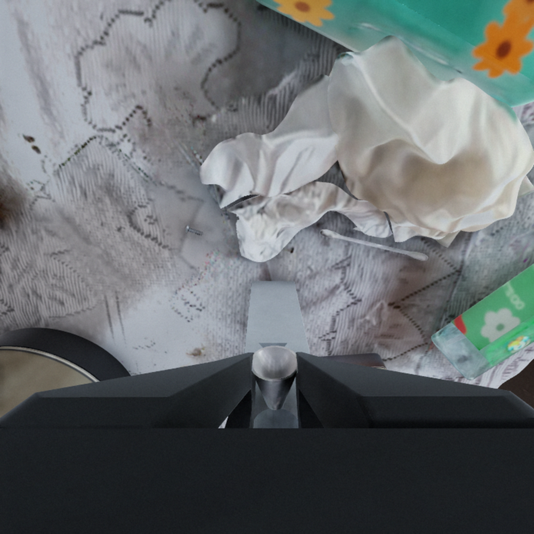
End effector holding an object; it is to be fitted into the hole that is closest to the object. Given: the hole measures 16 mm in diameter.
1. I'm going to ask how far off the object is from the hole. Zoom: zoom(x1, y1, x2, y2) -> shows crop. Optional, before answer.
zoom(190, 340, 340, 490)
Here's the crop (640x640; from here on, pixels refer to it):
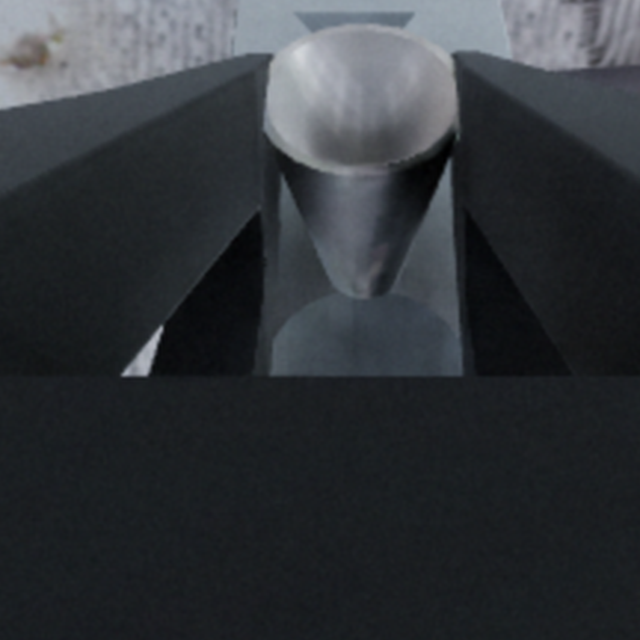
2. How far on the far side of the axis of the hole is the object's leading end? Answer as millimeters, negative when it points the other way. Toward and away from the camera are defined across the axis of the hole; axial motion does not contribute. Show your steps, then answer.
Leading end at [363, 271], hole at [368, 371]
Gap along the axis ≈ 4.6 mm
Pushed straight in, it lands at [362, 314]
Its miss has a component of 56.9 px further from the camera
Scale that way ≈ 10.44 px/mm
Offset = 56.9 / 10.44 = 5.5 mm
=> +5.5
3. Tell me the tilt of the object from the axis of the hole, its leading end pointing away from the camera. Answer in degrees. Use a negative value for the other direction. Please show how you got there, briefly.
If it were straight, the object would be seen about 44° from end-on
It's seen about 40° from end-on
Its tail end leans 44 - 40 = 4° nearer to the camera, so its leading end points further from the camera
=> +4
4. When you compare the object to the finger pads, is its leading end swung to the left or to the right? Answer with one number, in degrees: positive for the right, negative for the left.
-2
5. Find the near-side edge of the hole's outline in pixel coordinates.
[366, 467]
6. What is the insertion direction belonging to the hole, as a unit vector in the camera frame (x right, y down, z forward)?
[-0.01, 0.93, 0.36]
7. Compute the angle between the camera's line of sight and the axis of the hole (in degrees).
41°
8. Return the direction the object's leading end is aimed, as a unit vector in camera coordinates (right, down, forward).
[0.01, 0.91, 0.43]
